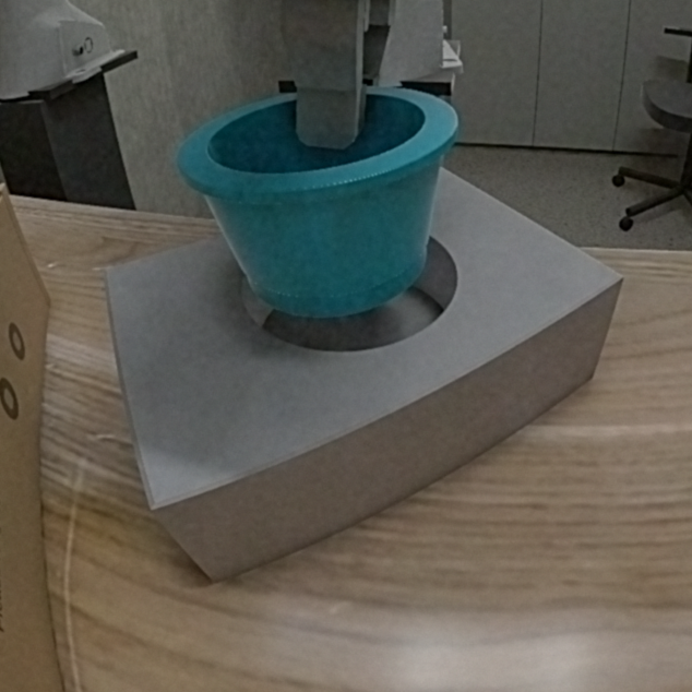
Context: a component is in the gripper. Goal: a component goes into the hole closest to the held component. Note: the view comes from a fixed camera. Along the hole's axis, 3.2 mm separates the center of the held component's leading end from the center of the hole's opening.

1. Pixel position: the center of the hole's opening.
(348, 273)
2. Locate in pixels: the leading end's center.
(336, 258)
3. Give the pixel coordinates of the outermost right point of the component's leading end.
(424, 245)
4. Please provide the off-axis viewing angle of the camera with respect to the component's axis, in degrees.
56.2 degrees
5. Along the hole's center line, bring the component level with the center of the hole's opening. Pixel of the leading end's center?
(337, 266)
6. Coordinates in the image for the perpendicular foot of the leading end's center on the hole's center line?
(347, 265)
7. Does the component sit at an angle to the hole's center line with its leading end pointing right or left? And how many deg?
Right, 3.1 degrees
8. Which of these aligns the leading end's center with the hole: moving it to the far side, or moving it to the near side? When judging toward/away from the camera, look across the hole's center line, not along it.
Near side
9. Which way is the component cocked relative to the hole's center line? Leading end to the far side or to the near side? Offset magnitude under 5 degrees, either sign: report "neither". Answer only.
neither
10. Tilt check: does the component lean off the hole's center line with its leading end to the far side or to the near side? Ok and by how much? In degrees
Near side, 1.3 degrees
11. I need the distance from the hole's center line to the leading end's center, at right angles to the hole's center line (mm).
5.4 mm
